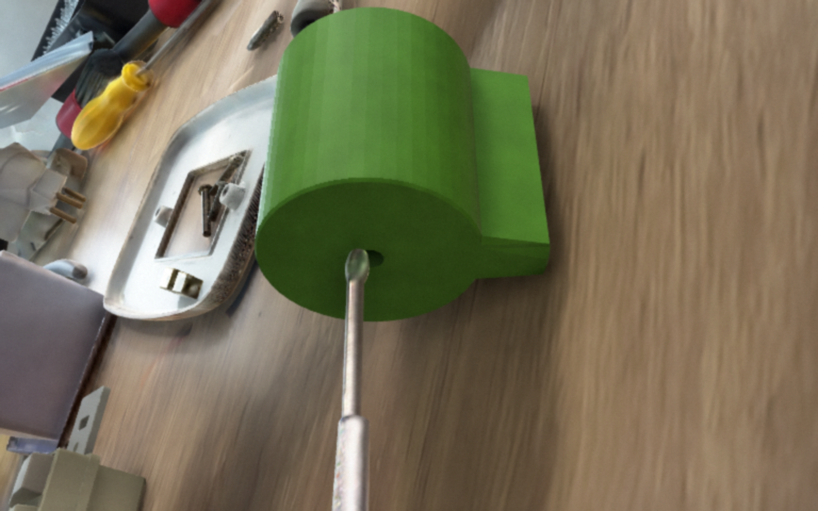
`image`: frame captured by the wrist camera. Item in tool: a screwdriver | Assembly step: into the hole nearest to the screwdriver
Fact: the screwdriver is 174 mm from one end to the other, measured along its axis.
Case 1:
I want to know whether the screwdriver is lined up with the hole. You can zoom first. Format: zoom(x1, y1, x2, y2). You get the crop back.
zoom(220, 200, 440, 420)
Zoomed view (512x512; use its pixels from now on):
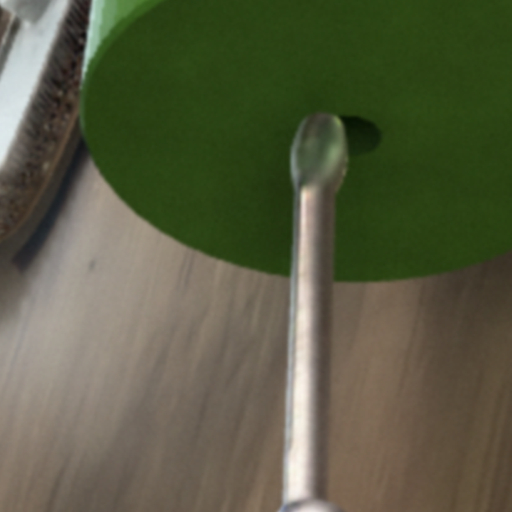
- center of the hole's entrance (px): x=348, y=136
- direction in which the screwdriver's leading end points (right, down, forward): [0.00, -0.75, 0.66]
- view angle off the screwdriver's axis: 49 degrees
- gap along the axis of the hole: 1 mm
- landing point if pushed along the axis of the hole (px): x=321, y=115
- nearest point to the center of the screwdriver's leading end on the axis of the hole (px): x=348, y=146

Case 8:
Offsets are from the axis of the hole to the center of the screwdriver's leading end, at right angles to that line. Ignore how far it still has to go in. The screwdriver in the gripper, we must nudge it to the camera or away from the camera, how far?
Away from the camera, 2 mm.

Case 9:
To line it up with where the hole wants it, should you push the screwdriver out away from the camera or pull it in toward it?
Push out

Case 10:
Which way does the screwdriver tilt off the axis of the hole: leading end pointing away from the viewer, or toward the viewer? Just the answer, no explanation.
away

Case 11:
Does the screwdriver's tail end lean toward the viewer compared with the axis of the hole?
yes
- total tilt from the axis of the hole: 3 degrees
